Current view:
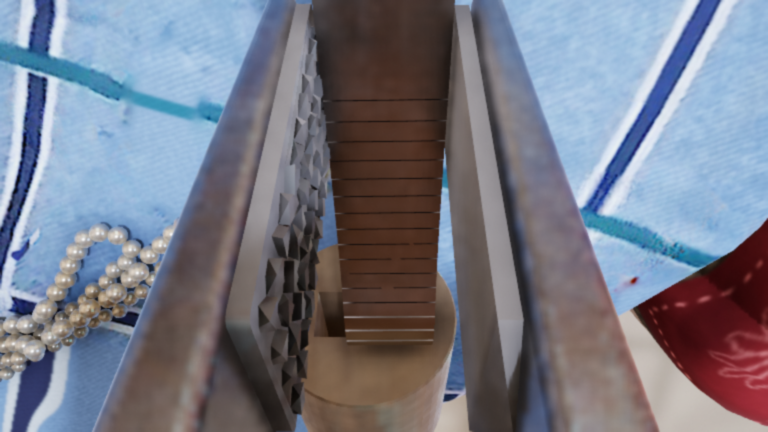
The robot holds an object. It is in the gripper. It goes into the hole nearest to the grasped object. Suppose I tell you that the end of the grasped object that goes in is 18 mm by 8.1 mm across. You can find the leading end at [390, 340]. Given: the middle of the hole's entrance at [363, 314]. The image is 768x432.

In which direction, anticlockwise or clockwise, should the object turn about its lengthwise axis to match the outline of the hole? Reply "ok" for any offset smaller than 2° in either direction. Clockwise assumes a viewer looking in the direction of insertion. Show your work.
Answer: Across its leading end, its midline runs from [348, 340] to [431, 339]
Matched to the hole, that would run from [348, 339] to [431, 340]
So it's rolled about 1° anticlockwise
Final answer: ok

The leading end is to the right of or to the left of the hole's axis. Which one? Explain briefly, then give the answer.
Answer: Leading end at [390, 340], hole at [363, 314]
Gap along the axis ≈ 0.1 mm
Pushed straight in, it lands at [390, 340]
Its miss has a component of 24.9 px to the right
Scale that way ≈ 4.54 px/mm
Offset = 24.9 / 4.54 = 5.5 mm
Final answer: Right

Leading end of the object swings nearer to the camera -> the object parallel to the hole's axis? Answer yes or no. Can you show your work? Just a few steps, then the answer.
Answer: Leading end at [390, 340]
50 mm back along its center line: [386, 140]
If it were straight, that would be at [386, 190]
The difference has a component of 56.1 px further from the camera
At about 4.82 px/mm, that's 56.1 / 4.82 = 11.6 mm
Its back end leans asin(11.6 / 50) = 13° that way, so its leading end points nearer to the camera
Final answer: No

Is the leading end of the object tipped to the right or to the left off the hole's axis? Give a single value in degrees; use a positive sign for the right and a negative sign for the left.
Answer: -1

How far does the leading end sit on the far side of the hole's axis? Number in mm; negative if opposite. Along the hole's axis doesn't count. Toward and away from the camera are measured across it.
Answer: -6.7

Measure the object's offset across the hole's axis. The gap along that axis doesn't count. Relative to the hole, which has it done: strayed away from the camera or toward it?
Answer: toward

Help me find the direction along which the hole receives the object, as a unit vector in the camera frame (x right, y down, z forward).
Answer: [0.02, 0.61, 0.79]
